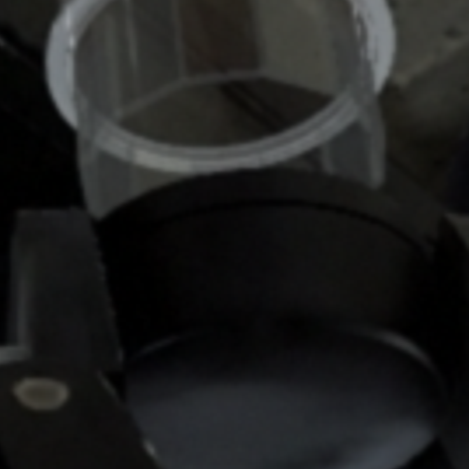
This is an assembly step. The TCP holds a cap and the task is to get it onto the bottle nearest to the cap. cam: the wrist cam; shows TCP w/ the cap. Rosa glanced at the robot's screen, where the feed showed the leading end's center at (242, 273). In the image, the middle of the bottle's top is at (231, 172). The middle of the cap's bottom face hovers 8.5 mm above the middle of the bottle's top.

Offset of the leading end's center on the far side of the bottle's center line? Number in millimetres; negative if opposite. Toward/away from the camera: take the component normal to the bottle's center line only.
+6.6

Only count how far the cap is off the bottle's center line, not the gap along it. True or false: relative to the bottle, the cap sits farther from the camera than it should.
True

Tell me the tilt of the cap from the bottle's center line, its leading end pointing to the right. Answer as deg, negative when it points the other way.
-0.3

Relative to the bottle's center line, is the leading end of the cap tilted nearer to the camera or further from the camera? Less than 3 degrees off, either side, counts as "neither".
neither

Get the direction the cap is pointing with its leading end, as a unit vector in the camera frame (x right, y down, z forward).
[-0.01, -0.75, 0.66]

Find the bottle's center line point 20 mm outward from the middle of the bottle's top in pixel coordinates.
(252, 329)

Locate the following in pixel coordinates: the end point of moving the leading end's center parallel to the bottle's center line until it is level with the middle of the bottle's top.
(234, 210)

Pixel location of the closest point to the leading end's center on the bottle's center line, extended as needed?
(240, 236)

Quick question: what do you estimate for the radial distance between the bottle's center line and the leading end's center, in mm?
6.6 mm
